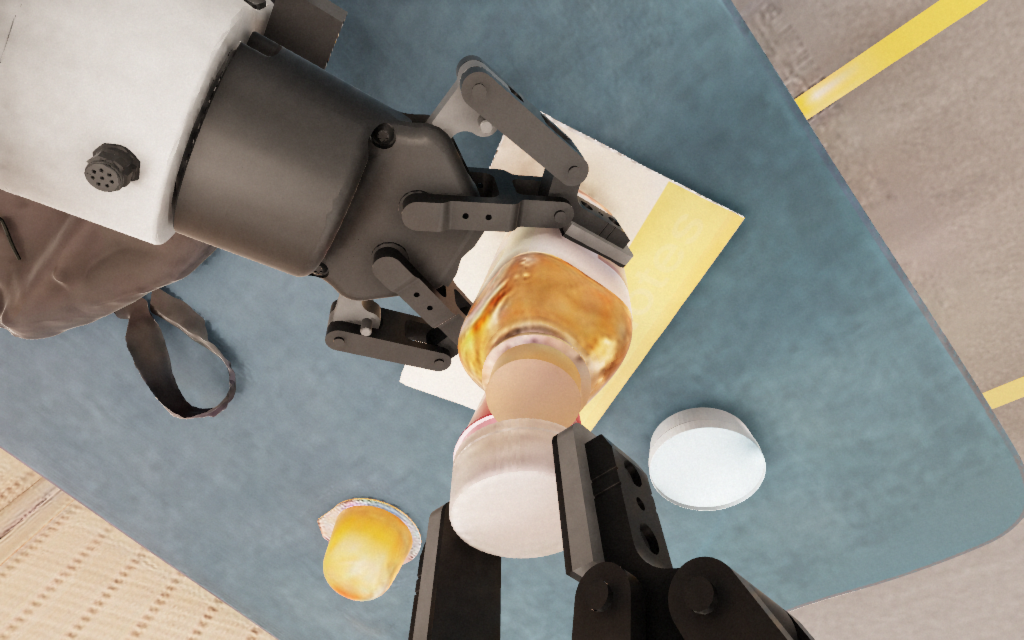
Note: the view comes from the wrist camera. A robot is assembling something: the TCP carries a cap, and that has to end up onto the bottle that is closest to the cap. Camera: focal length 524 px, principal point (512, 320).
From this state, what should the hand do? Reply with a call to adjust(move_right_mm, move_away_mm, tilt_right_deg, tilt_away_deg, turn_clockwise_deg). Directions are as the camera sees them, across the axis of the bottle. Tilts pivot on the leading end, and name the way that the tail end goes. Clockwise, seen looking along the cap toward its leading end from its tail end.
adjust(-0.1, 0.0, -10, -7, 0)
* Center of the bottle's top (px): (533, 400)
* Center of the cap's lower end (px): (522, 465)
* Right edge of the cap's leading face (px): (590, 469)
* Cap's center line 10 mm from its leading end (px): (523, 496)
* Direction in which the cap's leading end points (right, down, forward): [-0.02, -0.59, 0.81]
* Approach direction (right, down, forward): [0.14, -0.47, 0.87]
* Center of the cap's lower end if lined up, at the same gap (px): (522, 465)
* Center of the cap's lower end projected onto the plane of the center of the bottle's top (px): (533, 400)
